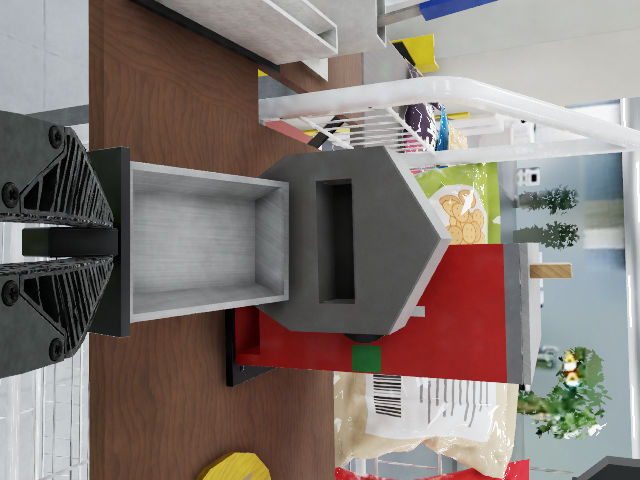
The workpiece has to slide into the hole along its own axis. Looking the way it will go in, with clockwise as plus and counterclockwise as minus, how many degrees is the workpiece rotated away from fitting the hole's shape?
+2°
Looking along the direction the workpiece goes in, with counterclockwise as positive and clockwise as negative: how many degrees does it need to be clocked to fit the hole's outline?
2°
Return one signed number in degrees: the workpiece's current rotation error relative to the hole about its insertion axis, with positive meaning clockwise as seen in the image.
2
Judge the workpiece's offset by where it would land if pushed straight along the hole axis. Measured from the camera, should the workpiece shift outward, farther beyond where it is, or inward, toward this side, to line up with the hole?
Inward
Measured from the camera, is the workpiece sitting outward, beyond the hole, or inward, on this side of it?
Outward
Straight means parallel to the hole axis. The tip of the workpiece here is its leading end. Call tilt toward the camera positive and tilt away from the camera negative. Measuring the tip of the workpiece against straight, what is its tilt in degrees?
+12°
